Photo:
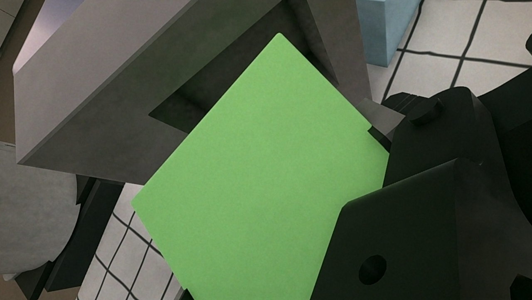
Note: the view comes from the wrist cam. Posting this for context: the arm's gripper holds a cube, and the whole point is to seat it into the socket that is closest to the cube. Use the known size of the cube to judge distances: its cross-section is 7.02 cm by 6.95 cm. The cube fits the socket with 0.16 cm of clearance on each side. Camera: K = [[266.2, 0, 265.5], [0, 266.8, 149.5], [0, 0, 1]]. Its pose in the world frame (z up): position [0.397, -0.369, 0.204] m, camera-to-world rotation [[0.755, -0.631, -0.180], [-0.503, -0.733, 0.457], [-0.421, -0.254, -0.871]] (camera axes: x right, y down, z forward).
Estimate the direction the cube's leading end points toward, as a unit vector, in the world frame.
[-0.04, 0.97, 0.24]
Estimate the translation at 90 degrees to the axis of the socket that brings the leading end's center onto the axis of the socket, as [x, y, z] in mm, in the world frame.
[10.2, -0.9, -14.8]
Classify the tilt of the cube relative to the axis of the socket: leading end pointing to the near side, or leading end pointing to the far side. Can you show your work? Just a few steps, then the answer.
If it were straight, the cube would be seen about 59° from end-on
It's seen about 70° from end-on
Its rear end leans 70 - 59 = 11° to the far side, so its leading end points to the near side
Final answer: near side
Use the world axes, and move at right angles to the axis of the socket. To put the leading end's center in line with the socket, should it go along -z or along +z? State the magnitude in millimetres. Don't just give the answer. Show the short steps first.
Move right ≈ 13.1 mm, along [0.97, -0.08, -0.21]
Move to the far side ≈ 12.3 mm, along [-0.21, 0.02, -0.98]
z: 13.1 × -0.21 + 12.3 × -0.98 = -14.8 mm
Final answer: 14.8 mm -z
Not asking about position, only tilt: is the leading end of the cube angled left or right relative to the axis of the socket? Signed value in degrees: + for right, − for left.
-10
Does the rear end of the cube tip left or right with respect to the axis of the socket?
right
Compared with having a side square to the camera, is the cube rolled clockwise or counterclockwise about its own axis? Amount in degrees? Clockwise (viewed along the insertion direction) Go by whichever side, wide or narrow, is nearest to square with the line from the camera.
19° counterclockwise
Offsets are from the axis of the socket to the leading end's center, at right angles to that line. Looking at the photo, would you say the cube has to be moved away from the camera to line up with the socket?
Yes
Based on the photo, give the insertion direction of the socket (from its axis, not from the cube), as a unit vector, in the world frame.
[0.09, 1.00, 0.00]
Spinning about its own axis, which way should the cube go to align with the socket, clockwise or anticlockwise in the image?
It should go clockwise.
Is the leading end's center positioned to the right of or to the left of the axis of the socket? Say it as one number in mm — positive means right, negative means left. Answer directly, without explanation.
-13.1
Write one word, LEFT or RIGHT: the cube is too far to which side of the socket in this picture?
LEFT
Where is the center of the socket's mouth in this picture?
(261, 97)
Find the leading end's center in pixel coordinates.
(247, 133)
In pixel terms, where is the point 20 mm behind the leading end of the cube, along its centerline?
(278, 170)
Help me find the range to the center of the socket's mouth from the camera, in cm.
13.1 cm
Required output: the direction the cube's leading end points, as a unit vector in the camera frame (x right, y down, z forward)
[-0.62, -0.75, 0.24]
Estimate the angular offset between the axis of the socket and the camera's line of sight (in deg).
54
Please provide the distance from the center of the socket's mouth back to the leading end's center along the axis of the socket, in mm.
20.8
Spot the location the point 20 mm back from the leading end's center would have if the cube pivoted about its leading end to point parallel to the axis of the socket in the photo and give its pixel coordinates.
(268, 173)
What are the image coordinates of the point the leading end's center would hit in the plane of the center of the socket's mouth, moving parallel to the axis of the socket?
(228, 97)
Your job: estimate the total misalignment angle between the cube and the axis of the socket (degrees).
16
